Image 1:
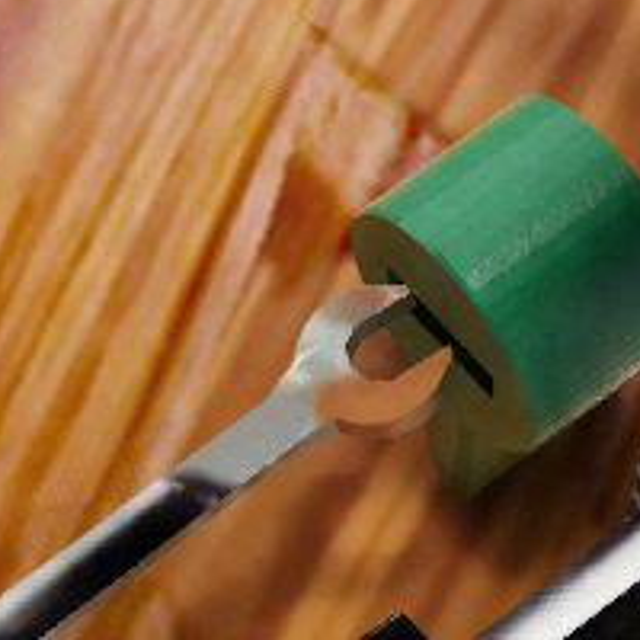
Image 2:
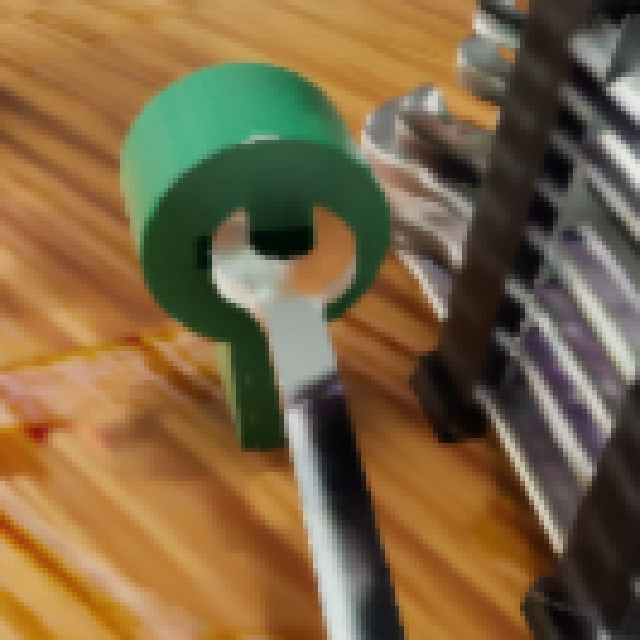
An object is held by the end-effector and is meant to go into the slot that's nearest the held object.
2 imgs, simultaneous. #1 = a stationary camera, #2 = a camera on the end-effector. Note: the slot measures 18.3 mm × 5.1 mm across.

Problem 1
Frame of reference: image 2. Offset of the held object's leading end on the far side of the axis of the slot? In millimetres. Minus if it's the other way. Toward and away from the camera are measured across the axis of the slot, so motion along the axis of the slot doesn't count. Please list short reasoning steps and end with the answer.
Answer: Image 2: leading end at (276, 216), slot at (268, 246)
Image 1: leading end at (433, 320), slot at (440, 333)
Let g be the gap along the axis, d the offset away from image 2's camera, and s the offset to the right in image 2
s ≈ 2.3 mm
In image 2 it looks -3.2 mm out along the axis: 0.55 g + 0.83 d - 0.01 s = -3.2
In image 1 it looks -0.1 mm out along the axis: 0.95 g + 0.22 d - 0.2 s = -0.1
Solving: g = 1.5 mm, d = -4.8 mm
So: -4.8
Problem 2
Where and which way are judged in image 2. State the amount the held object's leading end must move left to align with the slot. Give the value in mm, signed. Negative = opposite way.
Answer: 2.3
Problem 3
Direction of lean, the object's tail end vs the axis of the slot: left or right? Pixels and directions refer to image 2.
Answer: left
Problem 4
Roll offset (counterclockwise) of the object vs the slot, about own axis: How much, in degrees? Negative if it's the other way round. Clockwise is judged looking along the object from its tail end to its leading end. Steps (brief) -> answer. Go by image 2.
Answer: Across its leading end, its midline runs from (227, 221) to (324, 212)
Matched to the slot, that would run from (227, 219) to (324, 214)
So it's rolled about 3° counterclockwise
So: 3
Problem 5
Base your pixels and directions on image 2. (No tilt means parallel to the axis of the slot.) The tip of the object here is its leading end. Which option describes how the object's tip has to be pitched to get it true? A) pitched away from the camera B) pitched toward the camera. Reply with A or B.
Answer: A
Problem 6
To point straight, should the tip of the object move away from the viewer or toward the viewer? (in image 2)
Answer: away
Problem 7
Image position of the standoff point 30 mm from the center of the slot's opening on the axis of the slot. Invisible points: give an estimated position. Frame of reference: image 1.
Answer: (226, 486)
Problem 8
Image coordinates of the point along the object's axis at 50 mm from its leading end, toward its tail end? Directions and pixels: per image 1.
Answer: (62, 590)
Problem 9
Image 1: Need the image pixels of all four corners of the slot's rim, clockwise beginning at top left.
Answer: (387, 266), (493, 378), (493, 400), (388, 289)
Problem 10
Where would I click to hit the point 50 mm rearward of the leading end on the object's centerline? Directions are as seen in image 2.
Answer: (342, 532)
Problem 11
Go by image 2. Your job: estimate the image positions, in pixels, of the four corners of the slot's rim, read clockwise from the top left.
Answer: (195, 237), (340, 224), (338, 256), (196, 270)
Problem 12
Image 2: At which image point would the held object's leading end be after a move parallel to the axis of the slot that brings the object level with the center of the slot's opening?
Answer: (273, 211)
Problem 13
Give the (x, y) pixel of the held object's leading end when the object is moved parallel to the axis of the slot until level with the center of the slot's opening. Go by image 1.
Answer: (443, 313)
